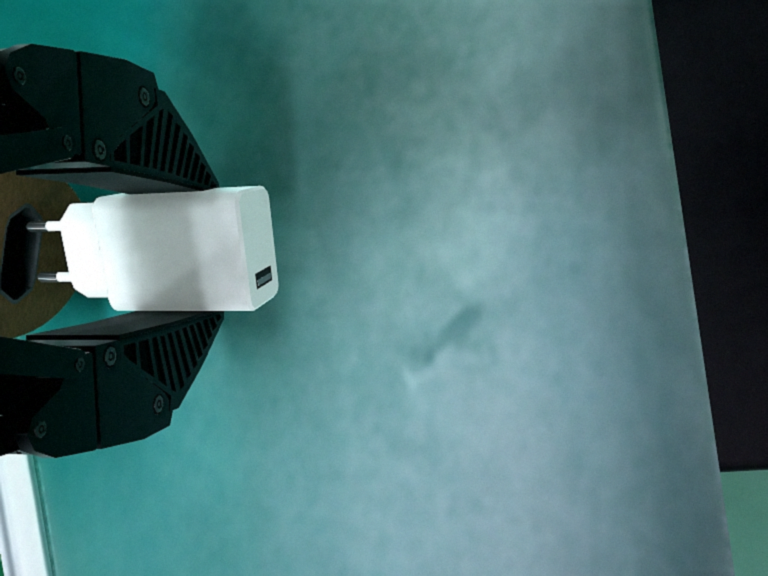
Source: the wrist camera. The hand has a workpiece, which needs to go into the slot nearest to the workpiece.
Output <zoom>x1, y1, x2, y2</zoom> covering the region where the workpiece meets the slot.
<zoom>0, 50, 430, 480</zoom>
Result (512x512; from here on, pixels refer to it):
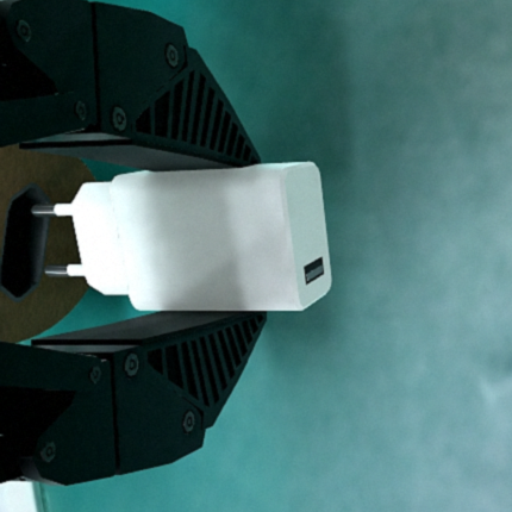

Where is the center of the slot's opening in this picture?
[25, 243]

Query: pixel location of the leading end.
[39, 240]

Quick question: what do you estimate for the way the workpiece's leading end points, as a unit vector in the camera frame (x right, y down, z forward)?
[-0.98, 0.01, 0.22]

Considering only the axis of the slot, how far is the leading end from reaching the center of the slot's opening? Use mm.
5 mm

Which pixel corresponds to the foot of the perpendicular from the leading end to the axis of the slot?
[39, 247]

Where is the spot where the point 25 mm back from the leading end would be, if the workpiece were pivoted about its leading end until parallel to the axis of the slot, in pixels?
[105, 259]

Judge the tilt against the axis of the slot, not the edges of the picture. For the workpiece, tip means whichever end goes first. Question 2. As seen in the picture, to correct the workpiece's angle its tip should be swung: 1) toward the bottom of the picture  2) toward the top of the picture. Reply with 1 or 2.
2

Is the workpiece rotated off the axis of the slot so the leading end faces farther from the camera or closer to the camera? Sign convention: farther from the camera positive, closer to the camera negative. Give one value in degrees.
-1

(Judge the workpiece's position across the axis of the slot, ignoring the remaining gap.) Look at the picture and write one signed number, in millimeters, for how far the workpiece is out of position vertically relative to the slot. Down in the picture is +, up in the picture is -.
-2 mm

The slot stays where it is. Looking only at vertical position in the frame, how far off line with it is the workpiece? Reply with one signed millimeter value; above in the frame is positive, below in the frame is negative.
+2 mm

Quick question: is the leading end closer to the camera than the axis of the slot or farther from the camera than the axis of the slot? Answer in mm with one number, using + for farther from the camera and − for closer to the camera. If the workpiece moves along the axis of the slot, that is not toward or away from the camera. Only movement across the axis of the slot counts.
-1

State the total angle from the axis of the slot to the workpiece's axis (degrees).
15
